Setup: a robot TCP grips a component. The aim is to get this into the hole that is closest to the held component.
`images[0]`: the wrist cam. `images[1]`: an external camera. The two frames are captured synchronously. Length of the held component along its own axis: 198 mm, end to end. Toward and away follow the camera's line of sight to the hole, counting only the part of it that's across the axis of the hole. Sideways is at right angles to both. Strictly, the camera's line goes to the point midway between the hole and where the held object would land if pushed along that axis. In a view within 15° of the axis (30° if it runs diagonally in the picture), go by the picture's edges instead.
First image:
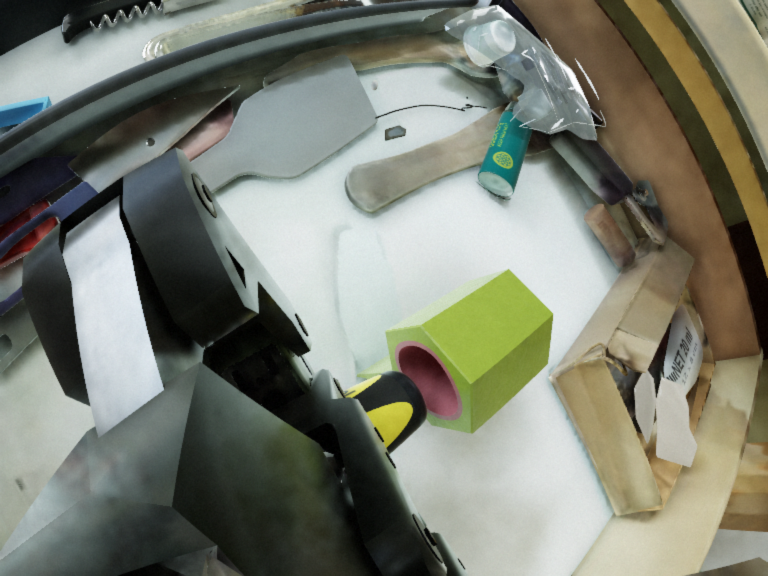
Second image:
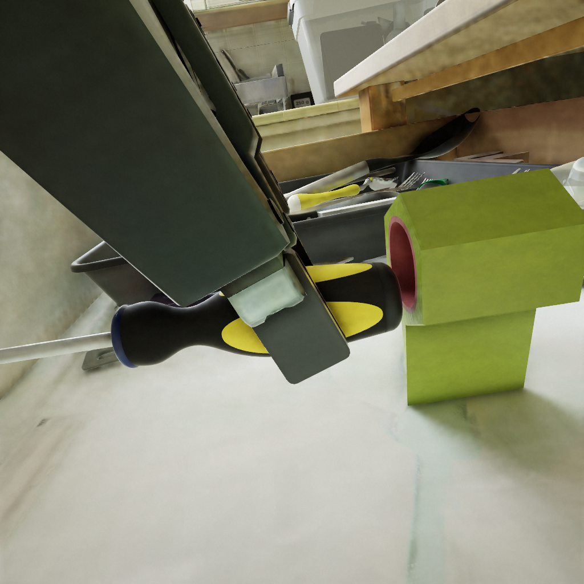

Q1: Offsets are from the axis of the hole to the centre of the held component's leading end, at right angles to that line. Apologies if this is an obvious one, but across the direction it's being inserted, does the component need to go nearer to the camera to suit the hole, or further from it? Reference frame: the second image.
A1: nearer

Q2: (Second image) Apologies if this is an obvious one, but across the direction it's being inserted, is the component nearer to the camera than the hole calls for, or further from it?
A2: further

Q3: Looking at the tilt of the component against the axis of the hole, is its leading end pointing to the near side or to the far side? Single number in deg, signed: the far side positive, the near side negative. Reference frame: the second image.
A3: -1
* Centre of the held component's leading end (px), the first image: (412, 391)
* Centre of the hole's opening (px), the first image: (426, 381)
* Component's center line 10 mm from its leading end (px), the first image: (390, 406)
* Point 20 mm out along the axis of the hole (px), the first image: (381, 413)
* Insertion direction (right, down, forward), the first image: [0.78, -0.41, 0.48]
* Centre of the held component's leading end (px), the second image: (398, 293)
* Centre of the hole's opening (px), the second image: (401, 264)
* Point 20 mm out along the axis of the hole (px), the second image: (342, 274)
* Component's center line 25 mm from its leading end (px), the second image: (325, 305)
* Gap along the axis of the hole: 2.3 mm
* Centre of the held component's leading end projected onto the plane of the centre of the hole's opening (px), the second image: (405, 292)
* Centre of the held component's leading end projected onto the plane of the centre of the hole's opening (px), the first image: (416, 388)

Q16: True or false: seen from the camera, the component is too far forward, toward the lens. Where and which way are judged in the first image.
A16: False
